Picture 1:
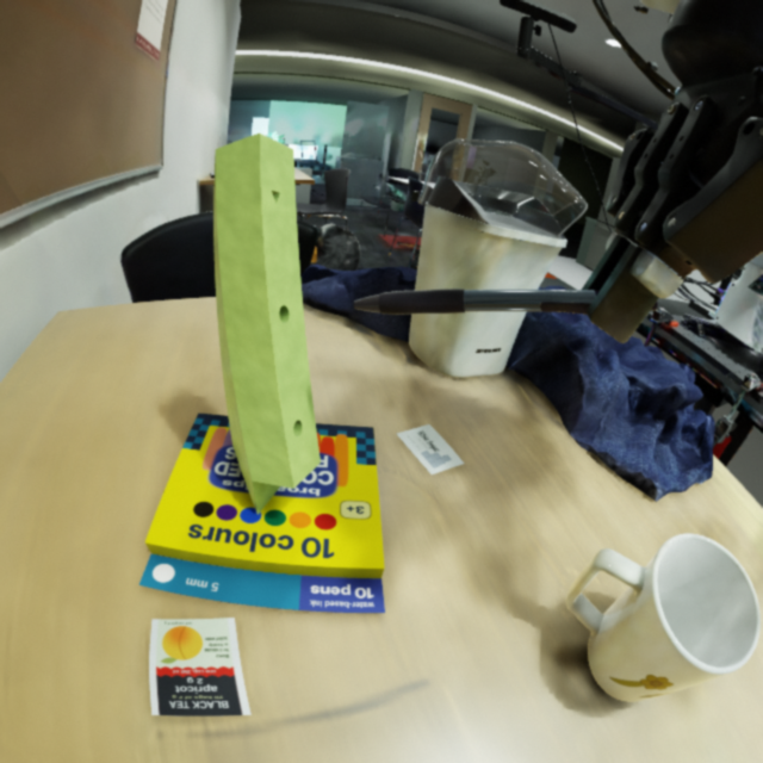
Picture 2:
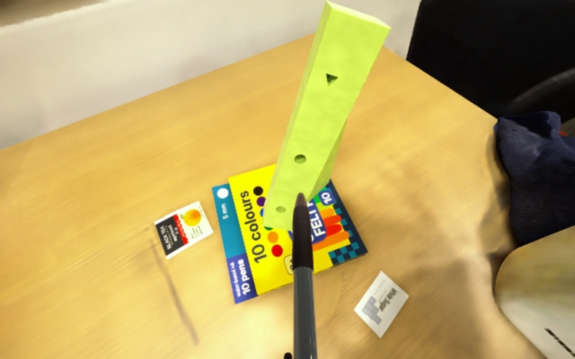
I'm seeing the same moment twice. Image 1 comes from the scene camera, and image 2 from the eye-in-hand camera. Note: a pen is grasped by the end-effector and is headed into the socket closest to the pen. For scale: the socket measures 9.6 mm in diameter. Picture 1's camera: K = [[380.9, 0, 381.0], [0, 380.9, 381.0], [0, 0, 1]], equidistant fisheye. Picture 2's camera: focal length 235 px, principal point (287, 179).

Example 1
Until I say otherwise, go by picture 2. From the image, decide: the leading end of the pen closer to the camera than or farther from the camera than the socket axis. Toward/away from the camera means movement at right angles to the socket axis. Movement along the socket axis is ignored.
Closer
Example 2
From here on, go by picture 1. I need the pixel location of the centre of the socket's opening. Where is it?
(284, 314)
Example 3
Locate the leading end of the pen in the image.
(354, 304)
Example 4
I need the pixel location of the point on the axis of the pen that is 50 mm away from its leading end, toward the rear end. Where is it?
(457, 301)
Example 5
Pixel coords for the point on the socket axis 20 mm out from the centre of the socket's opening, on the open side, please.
(316, 312)
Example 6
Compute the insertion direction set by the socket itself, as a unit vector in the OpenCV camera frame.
[-0.95, -0.02, 0.32]
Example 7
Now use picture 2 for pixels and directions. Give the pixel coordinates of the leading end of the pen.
(300, 194)
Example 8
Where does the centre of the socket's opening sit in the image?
(300, 159)
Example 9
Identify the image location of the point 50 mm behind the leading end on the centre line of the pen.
(302, 265)
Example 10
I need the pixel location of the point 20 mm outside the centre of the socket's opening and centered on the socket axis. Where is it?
(300, 175)
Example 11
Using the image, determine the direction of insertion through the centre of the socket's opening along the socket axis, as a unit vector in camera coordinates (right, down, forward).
[0.02, -0.68, 0.73]
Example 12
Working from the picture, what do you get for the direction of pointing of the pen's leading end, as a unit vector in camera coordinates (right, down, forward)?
[0.02, -0.68, 0.74]
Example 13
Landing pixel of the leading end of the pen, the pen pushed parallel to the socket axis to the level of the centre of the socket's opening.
(299, 156)
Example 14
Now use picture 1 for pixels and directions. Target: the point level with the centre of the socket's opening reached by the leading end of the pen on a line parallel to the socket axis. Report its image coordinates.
(282, 309)
